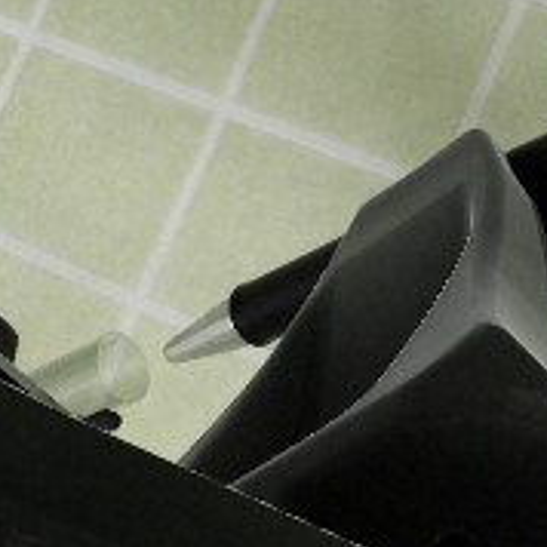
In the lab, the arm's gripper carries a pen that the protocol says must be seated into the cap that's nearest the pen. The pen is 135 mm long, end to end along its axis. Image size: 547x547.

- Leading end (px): (171, 353)
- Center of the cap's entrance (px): (123, 367)
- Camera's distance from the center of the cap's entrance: 21.8 cm
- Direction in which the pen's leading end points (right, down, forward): [-0.74, 0.43, 0.52]
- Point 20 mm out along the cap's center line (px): (238, 313)
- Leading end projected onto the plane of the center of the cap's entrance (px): (163, 357)

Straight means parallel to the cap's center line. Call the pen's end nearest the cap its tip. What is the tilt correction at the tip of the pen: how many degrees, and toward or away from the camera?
5° toward the camera

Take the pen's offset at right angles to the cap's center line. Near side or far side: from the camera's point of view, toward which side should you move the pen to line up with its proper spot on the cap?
Near side

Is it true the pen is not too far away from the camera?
No
